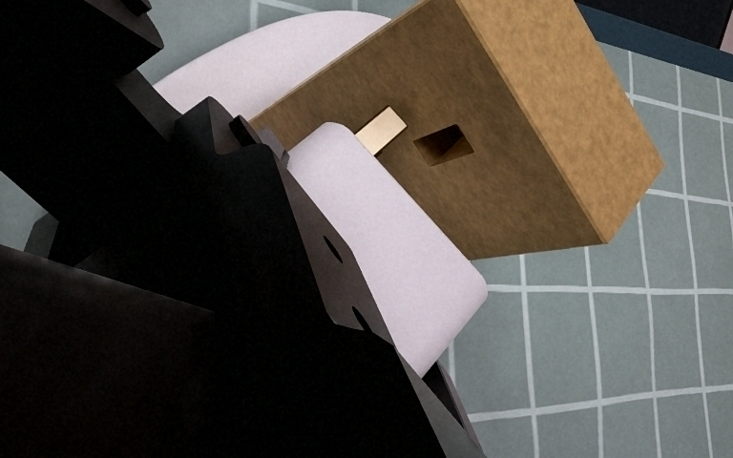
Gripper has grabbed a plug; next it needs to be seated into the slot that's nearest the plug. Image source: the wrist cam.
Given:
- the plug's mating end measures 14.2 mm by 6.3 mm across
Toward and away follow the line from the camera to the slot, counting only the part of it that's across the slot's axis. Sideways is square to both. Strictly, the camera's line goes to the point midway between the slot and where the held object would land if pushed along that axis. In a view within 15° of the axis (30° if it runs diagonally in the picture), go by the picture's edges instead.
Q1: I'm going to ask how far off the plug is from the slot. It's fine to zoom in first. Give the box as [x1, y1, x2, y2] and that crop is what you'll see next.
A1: [250, 0, 550, 300]
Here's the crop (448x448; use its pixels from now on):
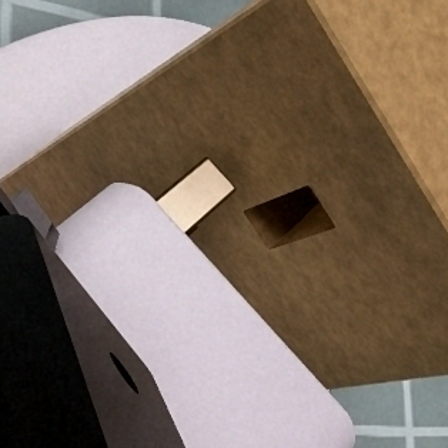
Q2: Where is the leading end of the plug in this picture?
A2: (201, 193)
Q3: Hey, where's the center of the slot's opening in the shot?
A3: (287, 219)
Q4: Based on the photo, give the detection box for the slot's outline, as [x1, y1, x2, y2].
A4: [242, 184, 336, 250]
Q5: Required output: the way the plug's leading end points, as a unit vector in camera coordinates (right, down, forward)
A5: [0.62, -0.60, 0.50]
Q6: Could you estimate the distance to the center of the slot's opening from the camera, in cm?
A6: 13.9 cm
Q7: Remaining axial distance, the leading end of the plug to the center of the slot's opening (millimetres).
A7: 3.7 mm
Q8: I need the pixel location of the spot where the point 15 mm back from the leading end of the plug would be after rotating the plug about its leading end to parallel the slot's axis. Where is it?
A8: (134, 252)
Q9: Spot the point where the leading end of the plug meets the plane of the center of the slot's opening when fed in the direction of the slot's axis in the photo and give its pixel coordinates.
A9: (217, 180)
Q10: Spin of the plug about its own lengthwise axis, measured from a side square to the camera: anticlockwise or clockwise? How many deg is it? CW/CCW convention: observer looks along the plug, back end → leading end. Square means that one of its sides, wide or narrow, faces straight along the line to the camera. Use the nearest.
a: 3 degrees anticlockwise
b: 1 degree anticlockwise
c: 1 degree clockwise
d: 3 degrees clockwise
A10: a
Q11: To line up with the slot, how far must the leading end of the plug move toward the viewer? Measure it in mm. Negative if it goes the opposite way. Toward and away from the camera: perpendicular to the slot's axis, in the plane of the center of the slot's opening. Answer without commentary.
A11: 6.1
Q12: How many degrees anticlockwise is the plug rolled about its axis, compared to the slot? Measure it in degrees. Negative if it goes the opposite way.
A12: 13
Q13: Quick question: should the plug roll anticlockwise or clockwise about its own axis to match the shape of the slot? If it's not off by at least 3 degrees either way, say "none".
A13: clockwise
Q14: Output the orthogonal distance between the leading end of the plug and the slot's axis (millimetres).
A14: 12.4
